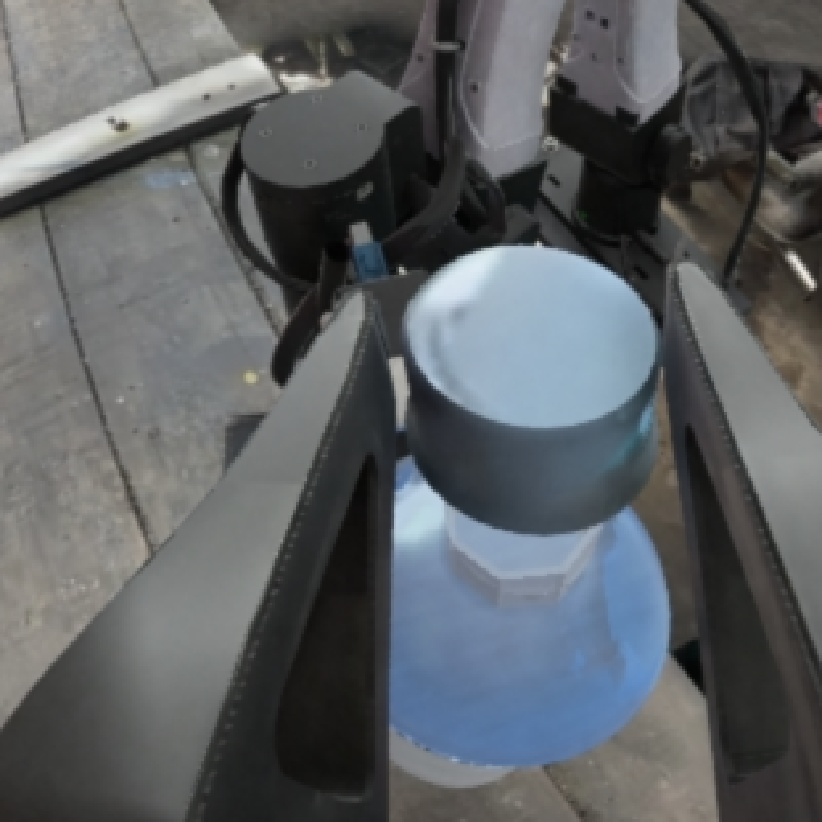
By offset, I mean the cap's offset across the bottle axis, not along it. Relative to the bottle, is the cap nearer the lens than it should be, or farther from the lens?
Nearer
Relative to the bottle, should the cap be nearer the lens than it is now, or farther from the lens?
Farther
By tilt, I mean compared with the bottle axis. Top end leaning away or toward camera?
away
